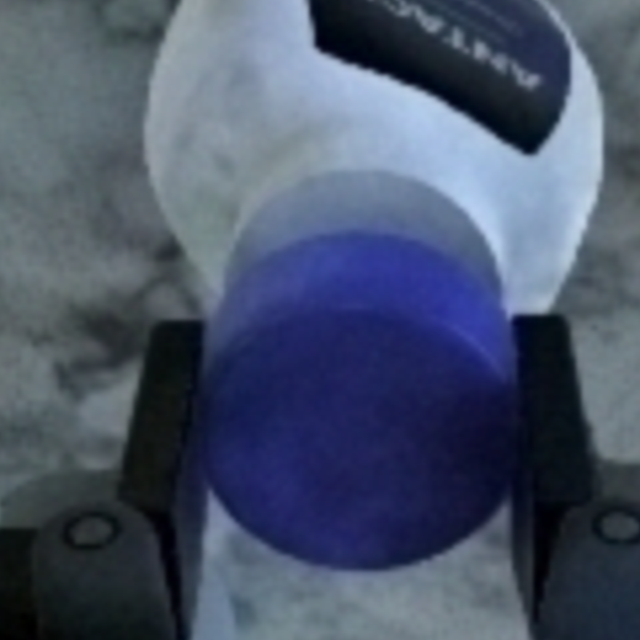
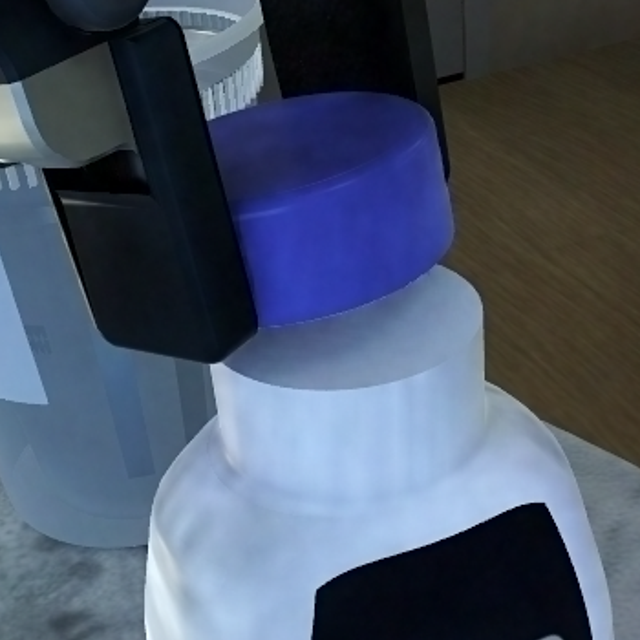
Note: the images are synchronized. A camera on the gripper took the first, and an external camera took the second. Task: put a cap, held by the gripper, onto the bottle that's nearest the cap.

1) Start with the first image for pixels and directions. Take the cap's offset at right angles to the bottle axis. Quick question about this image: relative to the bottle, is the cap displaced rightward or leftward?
It's displaced rightward.

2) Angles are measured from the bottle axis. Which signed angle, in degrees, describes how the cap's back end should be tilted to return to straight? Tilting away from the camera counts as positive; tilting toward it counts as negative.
-5°

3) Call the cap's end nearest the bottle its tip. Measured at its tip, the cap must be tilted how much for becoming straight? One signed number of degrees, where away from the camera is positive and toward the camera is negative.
+5°

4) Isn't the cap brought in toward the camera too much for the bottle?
No
